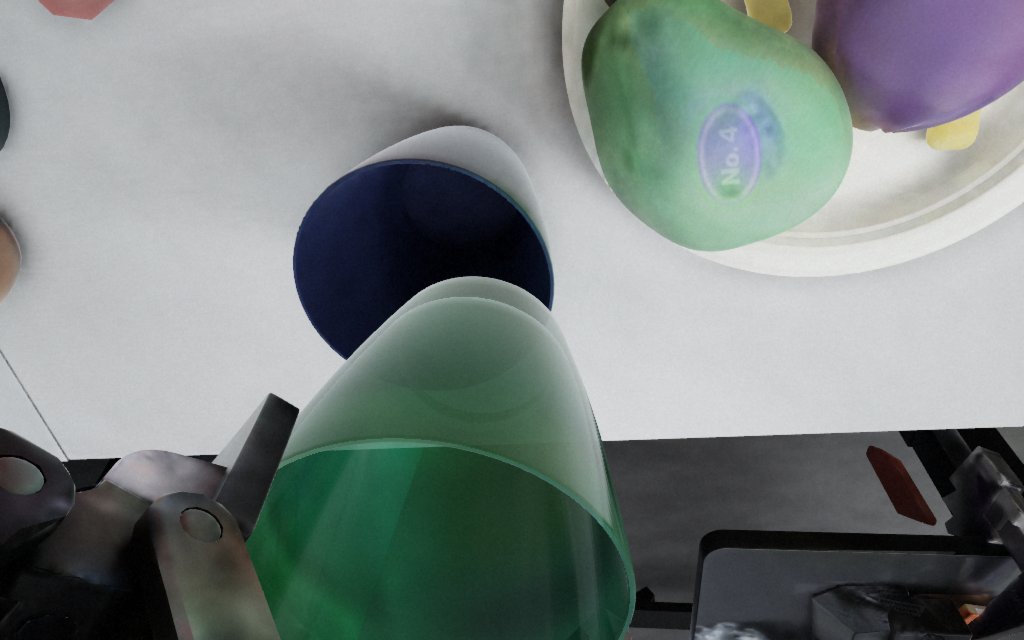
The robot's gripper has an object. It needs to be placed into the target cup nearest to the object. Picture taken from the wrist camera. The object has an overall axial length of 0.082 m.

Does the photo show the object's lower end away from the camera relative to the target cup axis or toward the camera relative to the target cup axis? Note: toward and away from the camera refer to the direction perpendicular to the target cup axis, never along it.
away
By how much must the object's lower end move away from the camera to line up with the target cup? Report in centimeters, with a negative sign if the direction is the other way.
-0.70
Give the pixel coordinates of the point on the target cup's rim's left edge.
[299, 246]
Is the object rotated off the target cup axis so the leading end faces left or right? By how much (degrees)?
1 degree left
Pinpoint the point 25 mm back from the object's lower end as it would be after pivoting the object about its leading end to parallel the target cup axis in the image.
[465, 407]
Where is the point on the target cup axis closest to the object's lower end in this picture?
[413, 310]
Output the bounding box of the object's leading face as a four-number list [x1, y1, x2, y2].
[391, 274, 566, 420]
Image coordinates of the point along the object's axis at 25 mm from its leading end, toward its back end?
[467, 407]
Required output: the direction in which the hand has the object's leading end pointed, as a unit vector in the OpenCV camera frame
[0.07, -0.53, 0.85]
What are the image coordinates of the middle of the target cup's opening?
[423, 286]
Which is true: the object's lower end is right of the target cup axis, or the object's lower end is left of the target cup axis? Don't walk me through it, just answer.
right
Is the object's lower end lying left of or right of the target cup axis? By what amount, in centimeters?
2.12 cm right
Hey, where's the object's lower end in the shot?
[478, 352]
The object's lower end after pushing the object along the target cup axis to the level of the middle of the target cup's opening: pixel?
[484, 326]
